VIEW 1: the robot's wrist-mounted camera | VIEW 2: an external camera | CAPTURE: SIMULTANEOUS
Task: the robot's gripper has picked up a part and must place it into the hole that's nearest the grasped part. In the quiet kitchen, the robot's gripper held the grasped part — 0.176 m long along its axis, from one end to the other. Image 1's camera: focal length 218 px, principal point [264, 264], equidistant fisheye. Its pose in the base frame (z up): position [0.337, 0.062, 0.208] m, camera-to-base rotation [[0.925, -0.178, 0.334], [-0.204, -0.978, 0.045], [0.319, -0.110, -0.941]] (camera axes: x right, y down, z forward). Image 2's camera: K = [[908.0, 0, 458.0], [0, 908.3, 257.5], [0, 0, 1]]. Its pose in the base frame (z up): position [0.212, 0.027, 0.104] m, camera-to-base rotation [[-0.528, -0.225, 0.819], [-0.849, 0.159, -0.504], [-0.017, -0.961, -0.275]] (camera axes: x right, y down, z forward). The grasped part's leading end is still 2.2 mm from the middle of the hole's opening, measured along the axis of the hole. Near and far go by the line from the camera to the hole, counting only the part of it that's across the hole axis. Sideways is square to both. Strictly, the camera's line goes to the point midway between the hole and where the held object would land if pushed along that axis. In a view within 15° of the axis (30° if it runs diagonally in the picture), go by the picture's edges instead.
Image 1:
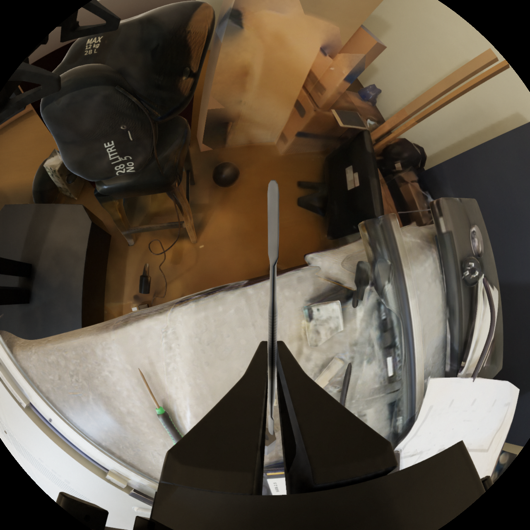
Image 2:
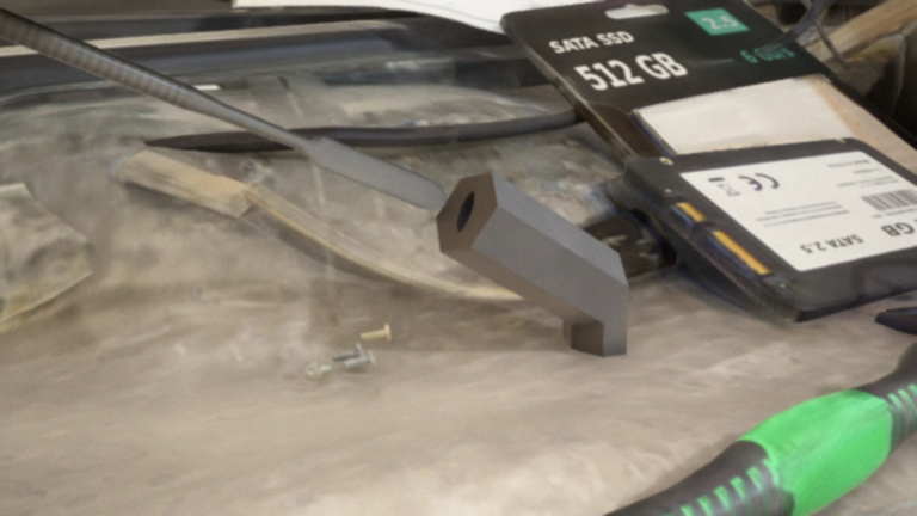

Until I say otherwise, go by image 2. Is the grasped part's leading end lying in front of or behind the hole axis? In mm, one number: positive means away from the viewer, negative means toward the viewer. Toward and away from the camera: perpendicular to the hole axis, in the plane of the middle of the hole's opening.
4.7

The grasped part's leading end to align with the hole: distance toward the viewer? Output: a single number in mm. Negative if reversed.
4.7

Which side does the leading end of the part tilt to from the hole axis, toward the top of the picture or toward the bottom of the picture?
Up

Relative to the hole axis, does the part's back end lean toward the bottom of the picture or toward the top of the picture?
Down

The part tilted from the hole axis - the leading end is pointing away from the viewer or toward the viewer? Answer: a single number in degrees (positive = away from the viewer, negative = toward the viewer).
-1
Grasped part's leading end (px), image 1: [270, 433]
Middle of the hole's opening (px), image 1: [265, 436]
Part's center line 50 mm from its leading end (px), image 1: [271, 403]
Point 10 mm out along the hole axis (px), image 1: [265, 433]
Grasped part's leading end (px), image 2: [445, 201]
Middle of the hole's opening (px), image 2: [465, 211]
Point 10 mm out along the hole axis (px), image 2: [428, 189]
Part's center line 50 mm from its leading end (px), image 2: [209, 106]
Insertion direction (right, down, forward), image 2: [0.72, 0.40, 0.57]
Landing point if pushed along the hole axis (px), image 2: [453, 206]
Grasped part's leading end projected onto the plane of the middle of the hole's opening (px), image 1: [270, 434]

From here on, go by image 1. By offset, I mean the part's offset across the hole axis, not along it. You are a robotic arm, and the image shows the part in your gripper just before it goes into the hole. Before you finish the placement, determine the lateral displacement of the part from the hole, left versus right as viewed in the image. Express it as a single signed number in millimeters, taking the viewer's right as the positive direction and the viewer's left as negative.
+4.4 mm

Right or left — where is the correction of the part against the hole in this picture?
Left
